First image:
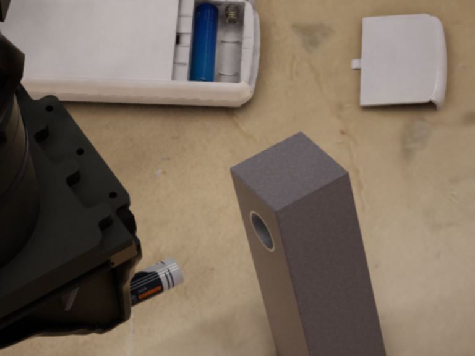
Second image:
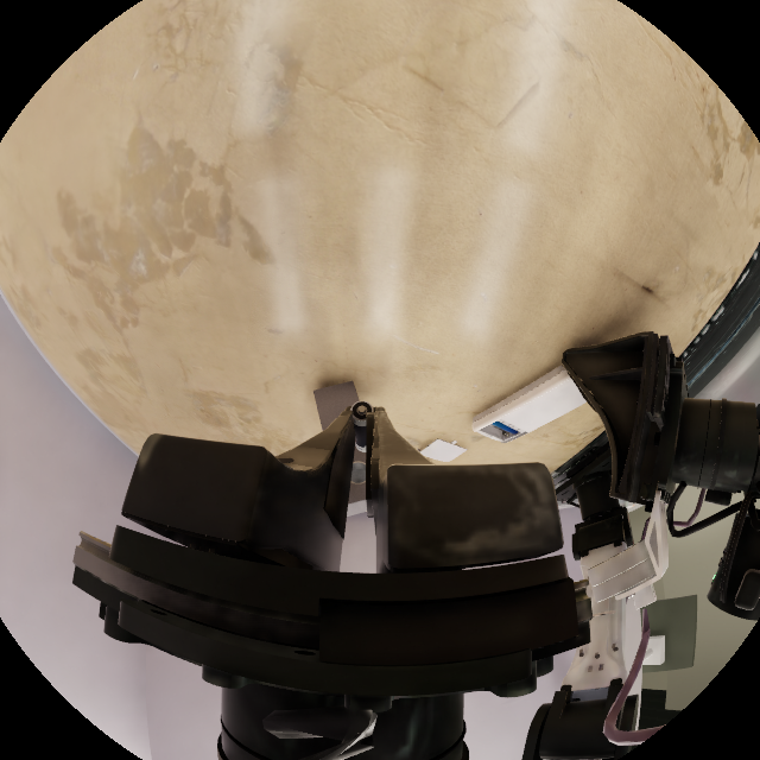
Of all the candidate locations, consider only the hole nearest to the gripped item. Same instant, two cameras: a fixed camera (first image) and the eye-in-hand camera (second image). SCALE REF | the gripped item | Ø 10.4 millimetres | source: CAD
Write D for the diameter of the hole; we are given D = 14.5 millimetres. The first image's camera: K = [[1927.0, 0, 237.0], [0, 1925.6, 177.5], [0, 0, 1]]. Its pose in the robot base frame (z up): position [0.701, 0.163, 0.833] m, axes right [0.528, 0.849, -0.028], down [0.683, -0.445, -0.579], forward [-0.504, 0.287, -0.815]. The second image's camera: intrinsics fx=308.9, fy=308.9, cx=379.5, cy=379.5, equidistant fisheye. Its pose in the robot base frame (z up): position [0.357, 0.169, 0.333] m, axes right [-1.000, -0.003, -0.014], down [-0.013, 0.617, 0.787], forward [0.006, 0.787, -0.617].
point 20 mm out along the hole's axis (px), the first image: (214, 256)
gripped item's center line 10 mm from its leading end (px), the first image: (152, 281)
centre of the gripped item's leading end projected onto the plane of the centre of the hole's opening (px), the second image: (366, 465)
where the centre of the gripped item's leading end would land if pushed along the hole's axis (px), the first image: (254, 228)
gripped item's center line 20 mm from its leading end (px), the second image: (363, 430)
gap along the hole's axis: 32 mm
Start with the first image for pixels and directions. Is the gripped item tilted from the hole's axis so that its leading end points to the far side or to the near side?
far side
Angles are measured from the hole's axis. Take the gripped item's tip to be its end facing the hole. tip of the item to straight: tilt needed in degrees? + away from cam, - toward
-4°
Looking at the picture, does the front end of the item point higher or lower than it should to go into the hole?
lower
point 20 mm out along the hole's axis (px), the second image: (356, 460)
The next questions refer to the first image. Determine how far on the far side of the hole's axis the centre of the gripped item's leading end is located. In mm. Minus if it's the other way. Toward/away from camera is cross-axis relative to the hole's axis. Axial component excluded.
+7
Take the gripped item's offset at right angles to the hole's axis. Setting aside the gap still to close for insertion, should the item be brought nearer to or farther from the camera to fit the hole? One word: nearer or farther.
nearer
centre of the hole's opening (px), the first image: (262, 231)
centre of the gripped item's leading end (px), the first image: (177, 269)
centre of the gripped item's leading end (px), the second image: (364, 444)
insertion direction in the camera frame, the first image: [0.85, -0.44, 0.29]
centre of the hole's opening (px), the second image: (358, 472)
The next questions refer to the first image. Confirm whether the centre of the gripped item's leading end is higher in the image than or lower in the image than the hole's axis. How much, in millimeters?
2 mm higher
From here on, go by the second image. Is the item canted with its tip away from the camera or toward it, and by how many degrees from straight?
Tip away from the camera, 5°
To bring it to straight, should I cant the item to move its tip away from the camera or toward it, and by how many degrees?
Tip toward the camera, 5°
